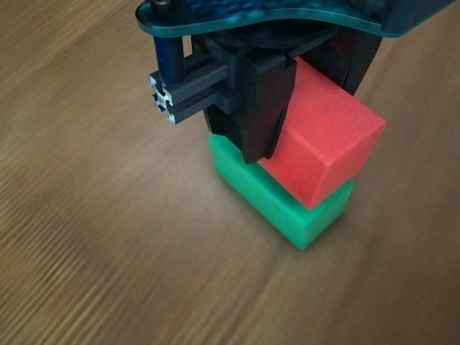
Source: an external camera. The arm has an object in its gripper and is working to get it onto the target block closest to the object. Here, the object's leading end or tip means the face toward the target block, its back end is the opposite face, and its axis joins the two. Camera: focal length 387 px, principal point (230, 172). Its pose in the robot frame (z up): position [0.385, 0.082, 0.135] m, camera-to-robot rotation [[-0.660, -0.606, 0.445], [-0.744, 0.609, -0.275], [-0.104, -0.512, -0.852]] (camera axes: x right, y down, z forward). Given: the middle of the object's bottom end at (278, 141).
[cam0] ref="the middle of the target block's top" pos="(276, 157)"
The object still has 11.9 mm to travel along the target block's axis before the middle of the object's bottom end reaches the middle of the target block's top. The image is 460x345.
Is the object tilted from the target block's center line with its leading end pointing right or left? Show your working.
Leading end at (278, 141)
10 mm back along its center line: (282, 125)
If it were straight, that would be at (278, 126)
The difference has a component of 3.8 px right
At about 2.61 px/mm, that's 3.8 / 2.61 = 1.5 mm
Its back end leans asin(1.5 / 10) = 9° that way, so its leading end points left
Final answer: Left
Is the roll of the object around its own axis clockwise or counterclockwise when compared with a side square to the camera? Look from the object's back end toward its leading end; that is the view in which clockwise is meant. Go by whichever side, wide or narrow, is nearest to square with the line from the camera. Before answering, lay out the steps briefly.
Across its leading end, its midline runs from (230, 98) to (335, 191)
Square to the camera, that would run from (206, 125) to (354, 158)
So it's rolled about 36° clockwise
Final answer: Clockwise
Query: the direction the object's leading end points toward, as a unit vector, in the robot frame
[0.05, 0.15, -0.99]
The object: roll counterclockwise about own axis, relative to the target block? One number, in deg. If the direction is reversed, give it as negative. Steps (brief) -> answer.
Across its leading end, its midline runs from (230, 98) to (335, 191)
Matched to the target block, that would run from (229, 99) to (336, 190)
So it's rolled about 1° clockwise
Final answer: -1
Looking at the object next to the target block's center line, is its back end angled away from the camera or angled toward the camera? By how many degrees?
Away, 4°
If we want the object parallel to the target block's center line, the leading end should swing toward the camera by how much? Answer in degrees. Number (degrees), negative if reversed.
-4
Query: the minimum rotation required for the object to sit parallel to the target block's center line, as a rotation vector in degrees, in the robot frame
[-9, 3, 0]
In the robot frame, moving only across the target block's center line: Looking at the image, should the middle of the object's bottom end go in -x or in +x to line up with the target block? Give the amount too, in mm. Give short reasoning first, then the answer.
Move right ≈ -0.9 mm, along [-0.71, -0.70, 0.00]
Move away from the camera ≈ -0.2 mm, along [0.70, -0.71, 0.00]
x: -0.9 × -0.71 + -0.2 × 0.7 = 0.5 mm
Final answer: +x, 0.5 mm
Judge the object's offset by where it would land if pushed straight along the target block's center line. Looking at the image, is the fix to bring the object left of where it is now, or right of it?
The fix is to bring it left.
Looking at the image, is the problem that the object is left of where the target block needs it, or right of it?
It's right of it.
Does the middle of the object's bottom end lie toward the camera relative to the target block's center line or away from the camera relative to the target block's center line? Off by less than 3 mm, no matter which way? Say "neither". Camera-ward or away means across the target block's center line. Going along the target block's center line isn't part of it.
neither
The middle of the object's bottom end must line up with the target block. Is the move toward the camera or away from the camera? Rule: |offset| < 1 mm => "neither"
neither
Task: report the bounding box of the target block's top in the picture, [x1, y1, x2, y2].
[205, 101, 356, 227]
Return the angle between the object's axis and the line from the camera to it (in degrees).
40°
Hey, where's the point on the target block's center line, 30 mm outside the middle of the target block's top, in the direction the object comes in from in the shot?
(276, 113)
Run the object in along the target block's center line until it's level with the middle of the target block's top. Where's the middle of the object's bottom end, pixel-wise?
(278, 157)
